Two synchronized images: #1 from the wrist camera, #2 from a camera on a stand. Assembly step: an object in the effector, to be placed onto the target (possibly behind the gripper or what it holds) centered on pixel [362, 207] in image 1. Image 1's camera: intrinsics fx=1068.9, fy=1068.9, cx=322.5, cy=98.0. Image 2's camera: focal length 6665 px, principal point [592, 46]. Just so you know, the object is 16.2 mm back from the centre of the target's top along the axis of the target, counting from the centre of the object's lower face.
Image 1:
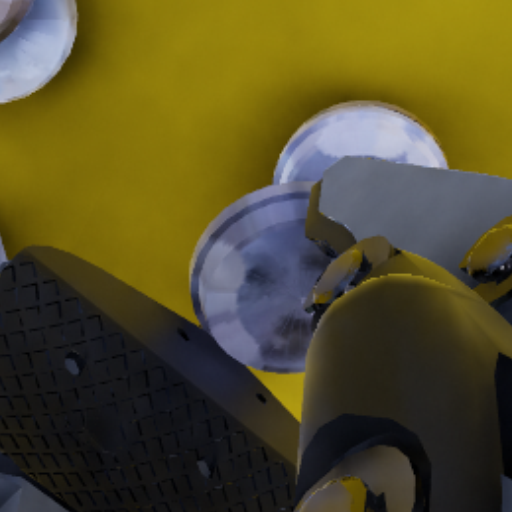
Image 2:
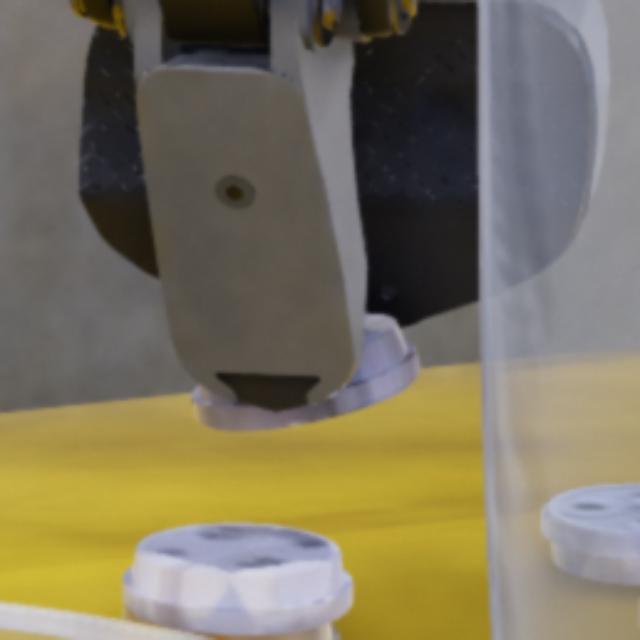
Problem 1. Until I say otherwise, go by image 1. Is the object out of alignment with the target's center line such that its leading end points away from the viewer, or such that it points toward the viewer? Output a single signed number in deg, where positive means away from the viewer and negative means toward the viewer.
-8
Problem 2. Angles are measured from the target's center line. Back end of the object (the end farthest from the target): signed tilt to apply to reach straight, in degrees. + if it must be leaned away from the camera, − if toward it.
-8°
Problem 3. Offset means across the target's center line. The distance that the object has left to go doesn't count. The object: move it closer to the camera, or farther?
Closer
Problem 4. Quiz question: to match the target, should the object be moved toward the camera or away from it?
Toward it
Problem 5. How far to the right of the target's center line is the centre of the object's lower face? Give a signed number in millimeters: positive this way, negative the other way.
-9.5
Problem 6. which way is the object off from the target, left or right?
left
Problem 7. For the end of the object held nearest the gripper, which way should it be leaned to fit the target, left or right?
left
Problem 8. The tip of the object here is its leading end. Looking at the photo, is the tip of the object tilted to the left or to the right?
To the left.
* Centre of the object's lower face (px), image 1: [291, 267]
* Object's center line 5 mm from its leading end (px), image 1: [298, 291]
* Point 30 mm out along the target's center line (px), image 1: [371, 318]
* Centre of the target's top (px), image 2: [238, 548]
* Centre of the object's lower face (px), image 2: [309, 398]
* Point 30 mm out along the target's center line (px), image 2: [244, 289]
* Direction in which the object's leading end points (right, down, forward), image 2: [0.20, 0.96, 0.18]
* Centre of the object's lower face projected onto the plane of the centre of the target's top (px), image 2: [305, 536]
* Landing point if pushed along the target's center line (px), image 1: [295, 212]
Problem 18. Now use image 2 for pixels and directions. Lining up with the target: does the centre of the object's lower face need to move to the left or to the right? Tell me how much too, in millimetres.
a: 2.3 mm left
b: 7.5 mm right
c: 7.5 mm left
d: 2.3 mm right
c
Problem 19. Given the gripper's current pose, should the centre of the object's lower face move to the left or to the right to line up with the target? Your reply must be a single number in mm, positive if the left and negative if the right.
7.5
